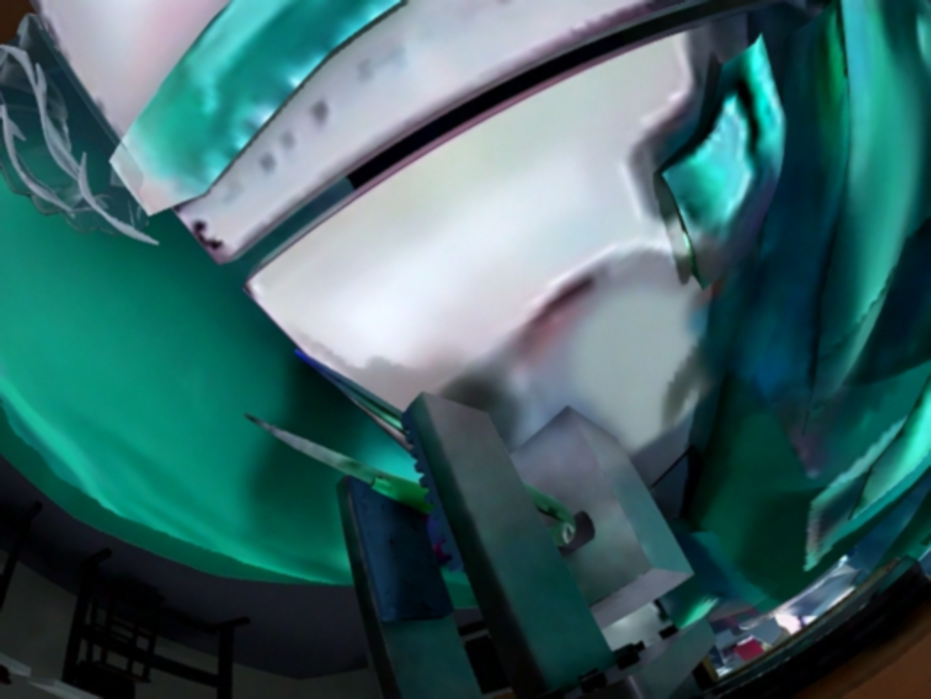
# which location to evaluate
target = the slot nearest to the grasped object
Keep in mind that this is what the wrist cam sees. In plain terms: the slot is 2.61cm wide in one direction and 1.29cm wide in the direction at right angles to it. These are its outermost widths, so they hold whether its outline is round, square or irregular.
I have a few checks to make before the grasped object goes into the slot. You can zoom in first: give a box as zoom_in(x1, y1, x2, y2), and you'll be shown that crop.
zoom_in(500, 470, 650, 620)
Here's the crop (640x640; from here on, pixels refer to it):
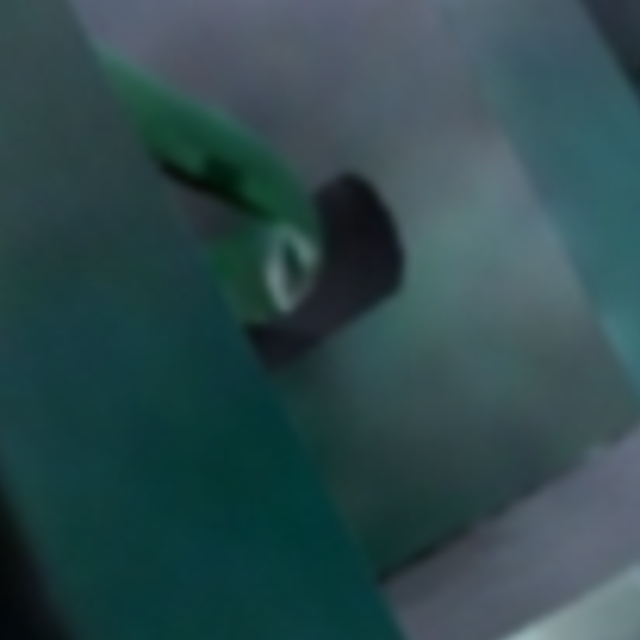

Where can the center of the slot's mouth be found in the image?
x=277, y=294

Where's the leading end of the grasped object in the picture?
x=280, y=269

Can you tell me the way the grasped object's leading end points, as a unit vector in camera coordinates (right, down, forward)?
[0.72, 0.52, 0.46]

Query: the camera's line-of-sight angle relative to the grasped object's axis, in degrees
39

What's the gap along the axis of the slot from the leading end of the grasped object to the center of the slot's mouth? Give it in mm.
3 mm

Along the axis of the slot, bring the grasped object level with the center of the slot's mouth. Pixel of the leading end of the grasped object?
x=300, y=275

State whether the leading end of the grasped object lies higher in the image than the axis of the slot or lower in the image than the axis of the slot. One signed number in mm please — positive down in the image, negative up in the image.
-2

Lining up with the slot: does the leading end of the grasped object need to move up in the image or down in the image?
Down

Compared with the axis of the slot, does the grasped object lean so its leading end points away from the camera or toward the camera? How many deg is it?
3° toward

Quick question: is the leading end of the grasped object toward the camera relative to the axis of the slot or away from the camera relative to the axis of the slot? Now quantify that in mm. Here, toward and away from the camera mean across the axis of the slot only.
2 mm toward

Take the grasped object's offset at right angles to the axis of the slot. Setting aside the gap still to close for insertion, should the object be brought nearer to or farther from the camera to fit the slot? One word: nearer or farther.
farther

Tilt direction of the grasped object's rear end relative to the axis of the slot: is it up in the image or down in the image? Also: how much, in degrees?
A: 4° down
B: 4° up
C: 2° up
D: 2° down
B
